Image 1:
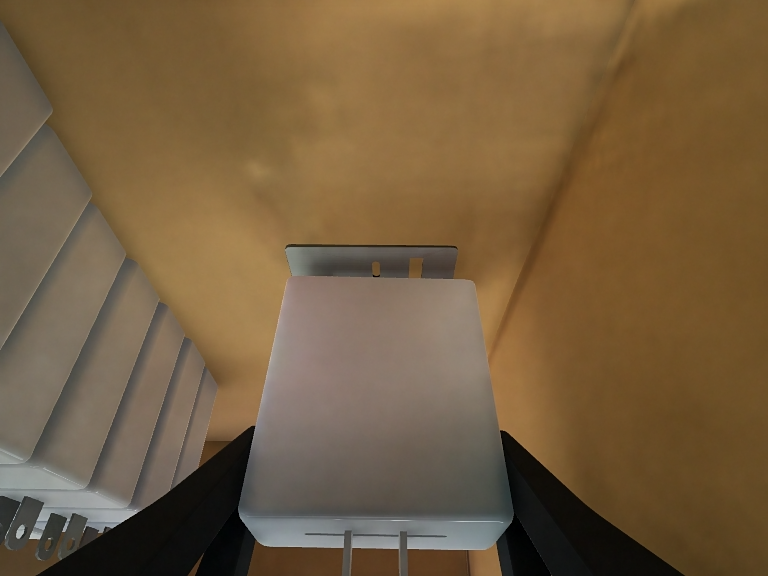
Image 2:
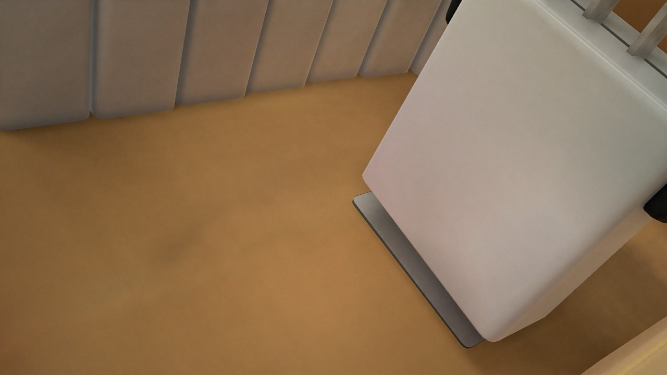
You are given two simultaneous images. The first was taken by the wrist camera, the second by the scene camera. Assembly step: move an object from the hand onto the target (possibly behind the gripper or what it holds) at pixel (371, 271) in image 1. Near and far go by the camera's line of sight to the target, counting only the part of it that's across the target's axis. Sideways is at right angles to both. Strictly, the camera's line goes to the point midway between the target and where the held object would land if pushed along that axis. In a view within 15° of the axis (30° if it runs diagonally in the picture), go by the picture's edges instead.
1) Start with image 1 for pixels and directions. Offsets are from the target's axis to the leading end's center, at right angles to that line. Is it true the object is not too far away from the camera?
No
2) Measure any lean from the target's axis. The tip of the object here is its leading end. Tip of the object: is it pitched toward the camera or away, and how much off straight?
Away, 5°
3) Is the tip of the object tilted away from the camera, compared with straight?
Yes
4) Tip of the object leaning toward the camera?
No
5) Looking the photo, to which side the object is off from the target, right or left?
Right
